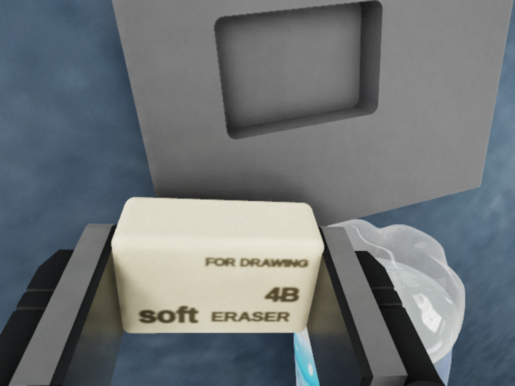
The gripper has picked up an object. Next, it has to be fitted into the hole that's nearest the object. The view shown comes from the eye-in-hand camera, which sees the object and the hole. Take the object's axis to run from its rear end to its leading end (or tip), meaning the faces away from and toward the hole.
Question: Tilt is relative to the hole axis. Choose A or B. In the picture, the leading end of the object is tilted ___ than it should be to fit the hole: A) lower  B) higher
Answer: B
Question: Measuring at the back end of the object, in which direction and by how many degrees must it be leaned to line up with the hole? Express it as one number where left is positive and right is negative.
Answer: -13°
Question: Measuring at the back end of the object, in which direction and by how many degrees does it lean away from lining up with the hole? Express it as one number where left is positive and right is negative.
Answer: +13°
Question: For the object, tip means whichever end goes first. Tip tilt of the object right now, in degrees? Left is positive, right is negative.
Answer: -13°
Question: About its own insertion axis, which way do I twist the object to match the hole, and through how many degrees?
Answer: Counterclockwise, through 9 degrees.
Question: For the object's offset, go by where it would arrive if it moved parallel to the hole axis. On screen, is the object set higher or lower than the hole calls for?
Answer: lower
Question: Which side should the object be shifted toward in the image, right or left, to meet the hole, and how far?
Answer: Right, 25 mm
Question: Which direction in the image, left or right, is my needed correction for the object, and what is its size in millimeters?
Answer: Right, 25 mm
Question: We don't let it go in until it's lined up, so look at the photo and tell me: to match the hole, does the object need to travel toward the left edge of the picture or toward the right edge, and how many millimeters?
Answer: Toward the right edge, 25 mm
